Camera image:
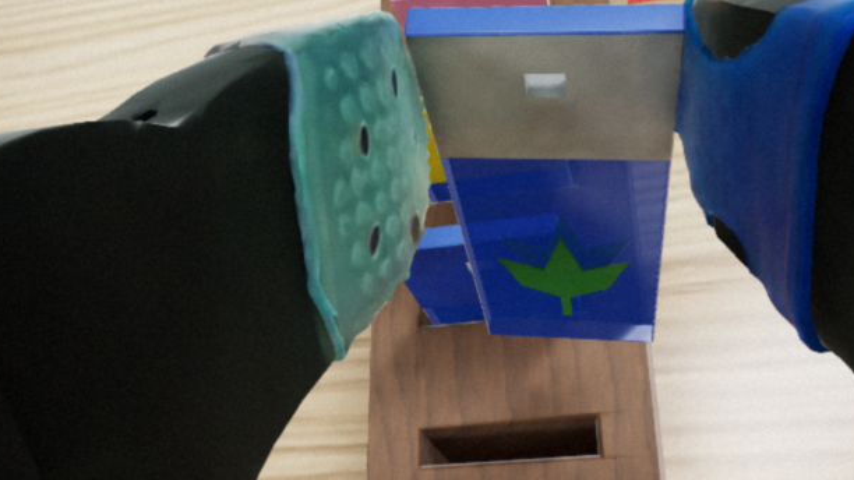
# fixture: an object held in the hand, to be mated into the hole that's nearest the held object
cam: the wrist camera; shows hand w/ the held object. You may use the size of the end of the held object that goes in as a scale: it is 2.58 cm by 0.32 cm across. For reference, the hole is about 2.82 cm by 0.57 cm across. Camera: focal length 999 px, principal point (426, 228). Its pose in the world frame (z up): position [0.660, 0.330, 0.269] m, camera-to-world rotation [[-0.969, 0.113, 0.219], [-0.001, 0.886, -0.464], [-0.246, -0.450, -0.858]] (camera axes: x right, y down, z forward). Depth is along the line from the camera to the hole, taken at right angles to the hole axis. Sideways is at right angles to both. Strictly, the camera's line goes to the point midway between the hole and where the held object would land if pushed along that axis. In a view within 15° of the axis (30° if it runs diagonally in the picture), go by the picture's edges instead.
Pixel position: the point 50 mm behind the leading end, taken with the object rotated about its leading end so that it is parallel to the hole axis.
(517, 173)

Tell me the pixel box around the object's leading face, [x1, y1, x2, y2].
[489, 317, 653, 343]

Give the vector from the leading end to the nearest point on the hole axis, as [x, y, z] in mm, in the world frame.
[11.6, 16.2, 0.0]

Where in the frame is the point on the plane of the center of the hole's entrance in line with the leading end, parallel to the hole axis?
(573, 339)

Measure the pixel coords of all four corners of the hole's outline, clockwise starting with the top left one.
(418, 428), (597, 415), (600, 456), (417, 467)

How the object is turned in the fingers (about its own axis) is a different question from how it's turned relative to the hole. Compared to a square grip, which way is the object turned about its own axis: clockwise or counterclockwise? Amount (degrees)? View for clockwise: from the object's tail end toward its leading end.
Clockwise, 7°

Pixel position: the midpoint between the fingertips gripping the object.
(545, 43)

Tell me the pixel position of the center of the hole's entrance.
(506, 441)

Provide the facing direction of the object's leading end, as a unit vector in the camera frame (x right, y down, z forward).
[0.16, 0.47, 0.87]

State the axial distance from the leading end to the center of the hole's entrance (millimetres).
4.1 mm

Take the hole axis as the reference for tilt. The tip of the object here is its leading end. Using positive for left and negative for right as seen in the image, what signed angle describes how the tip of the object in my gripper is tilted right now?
5°

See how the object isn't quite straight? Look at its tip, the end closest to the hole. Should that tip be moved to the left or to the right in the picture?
Right

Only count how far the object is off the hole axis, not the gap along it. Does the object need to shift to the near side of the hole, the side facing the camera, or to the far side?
near

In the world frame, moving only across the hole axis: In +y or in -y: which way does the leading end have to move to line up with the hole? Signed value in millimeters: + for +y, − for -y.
16.2

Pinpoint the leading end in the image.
(570, 329)

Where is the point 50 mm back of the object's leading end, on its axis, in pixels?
(555, 164)

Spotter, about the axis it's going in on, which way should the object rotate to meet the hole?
Counterclockwise

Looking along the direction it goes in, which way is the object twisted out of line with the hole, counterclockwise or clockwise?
It's twisted 6° clockwise out of line.

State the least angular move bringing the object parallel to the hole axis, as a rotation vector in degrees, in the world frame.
[-1, 5, 0]
